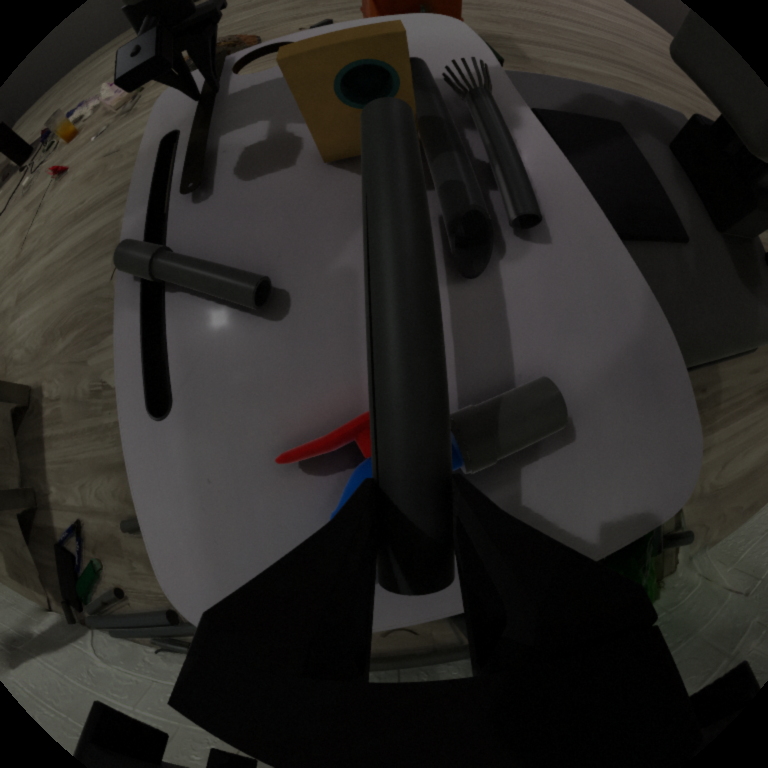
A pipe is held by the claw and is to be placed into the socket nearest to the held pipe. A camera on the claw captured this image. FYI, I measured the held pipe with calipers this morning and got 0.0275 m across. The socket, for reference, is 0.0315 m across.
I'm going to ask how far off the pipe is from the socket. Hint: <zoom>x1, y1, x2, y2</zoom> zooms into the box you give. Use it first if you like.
<zoom>250, 10, 510, 270</zoom>
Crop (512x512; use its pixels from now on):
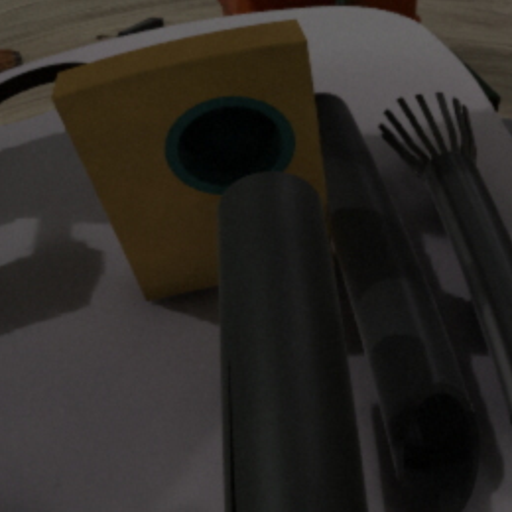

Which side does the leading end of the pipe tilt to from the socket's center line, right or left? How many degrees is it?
3 degrees right

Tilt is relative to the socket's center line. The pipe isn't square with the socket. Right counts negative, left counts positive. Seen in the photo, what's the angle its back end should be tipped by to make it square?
-3°

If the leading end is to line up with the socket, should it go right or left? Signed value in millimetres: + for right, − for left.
-8

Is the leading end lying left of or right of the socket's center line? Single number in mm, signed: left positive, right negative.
-8

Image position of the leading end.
(269, 210)

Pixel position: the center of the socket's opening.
(230, 147)

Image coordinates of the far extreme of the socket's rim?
(238, 185)

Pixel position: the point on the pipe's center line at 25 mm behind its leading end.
(275, 266)

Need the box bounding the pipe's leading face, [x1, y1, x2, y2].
[217, 170, 322, 246]

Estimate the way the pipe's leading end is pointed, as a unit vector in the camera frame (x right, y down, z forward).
[-0.05, -0.99, 0.13]

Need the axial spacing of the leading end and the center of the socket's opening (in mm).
40

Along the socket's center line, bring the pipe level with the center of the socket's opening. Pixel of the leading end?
(254, 142)

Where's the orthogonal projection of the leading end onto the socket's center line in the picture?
(241, 216)

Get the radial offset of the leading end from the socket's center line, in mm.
8
